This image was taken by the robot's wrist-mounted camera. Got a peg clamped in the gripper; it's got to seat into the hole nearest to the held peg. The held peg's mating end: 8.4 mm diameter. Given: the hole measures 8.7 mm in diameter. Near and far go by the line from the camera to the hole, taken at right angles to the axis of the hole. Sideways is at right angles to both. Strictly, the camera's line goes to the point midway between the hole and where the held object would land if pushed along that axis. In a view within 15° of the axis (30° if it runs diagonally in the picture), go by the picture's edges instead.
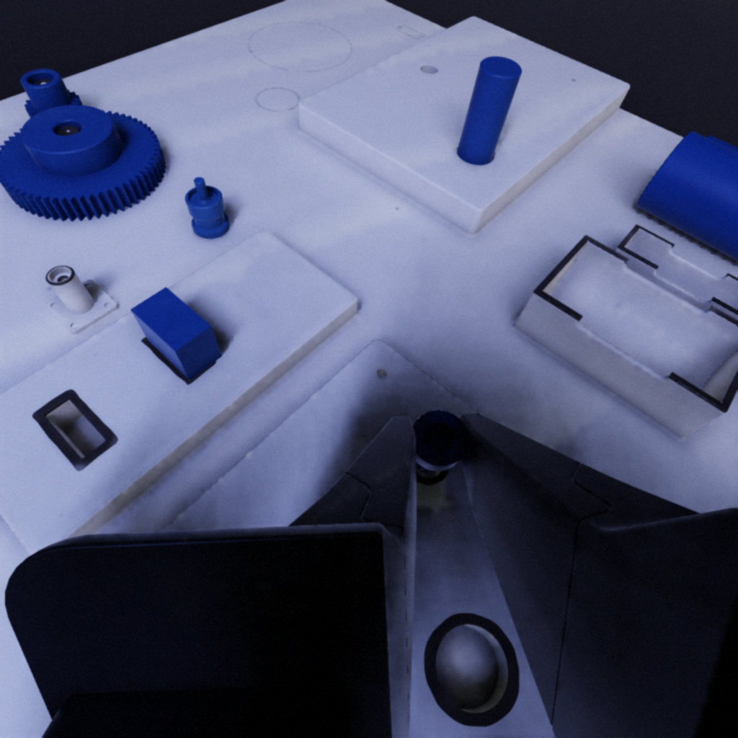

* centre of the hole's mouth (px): x=427, y=462
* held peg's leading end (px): x=427, y=459
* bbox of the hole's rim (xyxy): [412, 448, 442, 478]
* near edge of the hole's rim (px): x=420, y=475
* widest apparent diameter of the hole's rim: 32 px
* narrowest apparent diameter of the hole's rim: 28 px
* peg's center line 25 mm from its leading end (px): x=436, y=442
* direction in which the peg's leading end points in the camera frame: [0.04, 0.34, 0.94]
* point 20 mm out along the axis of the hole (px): x=442, y=434
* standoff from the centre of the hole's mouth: 3 mm
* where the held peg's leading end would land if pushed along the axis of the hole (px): x=426, y=462
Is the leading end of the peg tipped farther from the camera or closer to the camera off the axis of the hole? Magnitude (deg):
farther, 14°
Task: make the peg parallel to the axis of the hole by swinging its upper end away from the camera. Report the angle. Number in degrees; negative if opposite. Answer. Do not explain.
14
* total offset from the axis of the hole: 0 mm
